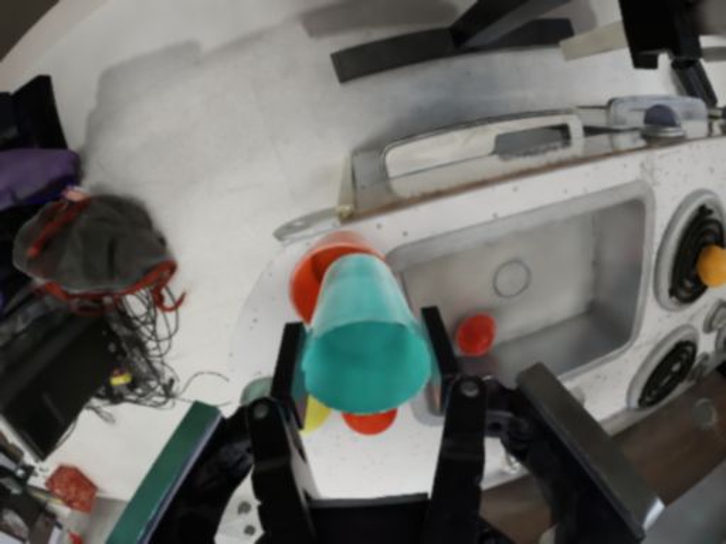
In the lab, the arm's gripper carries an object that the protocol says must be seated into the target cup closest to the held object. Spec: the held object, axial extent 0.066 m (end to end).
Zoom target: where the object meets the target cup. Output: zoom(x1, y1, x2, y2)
zoom(250, 160, 490, 400)
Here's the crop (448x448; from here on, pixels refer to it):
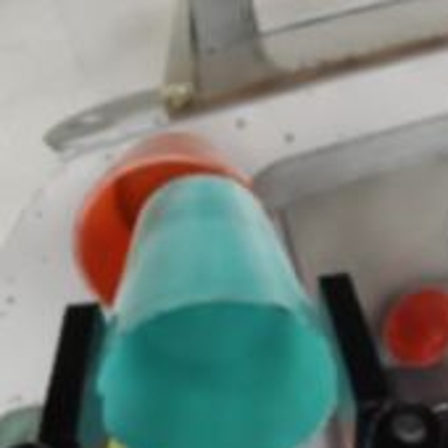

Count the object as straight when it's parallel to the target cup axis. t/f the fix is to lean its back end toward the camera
true

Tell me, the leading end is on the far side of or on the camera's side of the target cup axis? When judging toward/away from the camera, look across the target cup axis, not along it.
Camera's side

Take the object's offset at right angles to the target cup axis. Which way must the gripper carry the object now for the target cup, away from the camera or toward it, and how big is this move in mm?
Away from the camera, 6.0 mm.

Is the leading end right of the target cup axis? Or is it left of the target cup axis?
Right

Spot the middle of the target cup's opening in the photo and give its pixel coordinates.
(173,250)

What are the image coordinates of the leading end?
(201,233)

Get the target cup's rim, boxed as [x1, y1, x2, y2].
[80, 161, 266, 327]

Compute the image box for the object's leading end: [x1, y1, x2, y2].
[135, 172, 266, 287]

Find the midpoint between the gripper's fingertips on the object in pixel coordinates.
(212,309)

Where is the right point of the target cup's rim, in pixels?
(266,248)

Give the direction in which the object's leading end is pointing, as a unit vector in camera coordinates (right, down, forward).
[-0.06, -0.45, 0.89]

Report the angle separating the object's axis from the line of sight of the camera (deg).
29.1°

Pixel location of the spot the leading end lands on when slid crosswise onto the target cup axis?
(172,252)

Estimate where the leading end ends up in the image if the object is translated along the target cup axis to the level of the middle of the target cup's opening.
(201,231)
